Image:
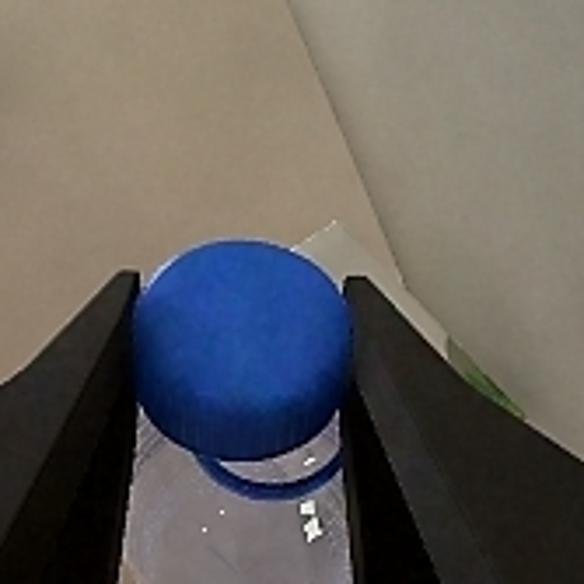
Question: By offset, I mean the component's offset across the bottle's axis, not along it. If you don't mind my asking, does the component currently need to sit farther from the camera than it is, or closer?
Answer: farther
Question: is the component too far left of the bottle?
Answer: yes
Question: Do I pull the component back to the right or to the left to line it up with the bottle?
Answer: right
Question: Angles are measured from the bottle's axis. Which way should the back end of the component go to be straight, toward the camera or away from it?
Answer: Toward the camera, by 8.8°.
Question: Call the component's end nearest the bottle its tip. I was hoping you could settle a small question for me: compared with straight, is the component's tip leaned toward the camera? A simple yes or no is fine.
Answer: Yes
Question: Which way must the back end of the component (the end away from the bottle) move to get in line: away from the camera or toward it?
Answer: Toward it
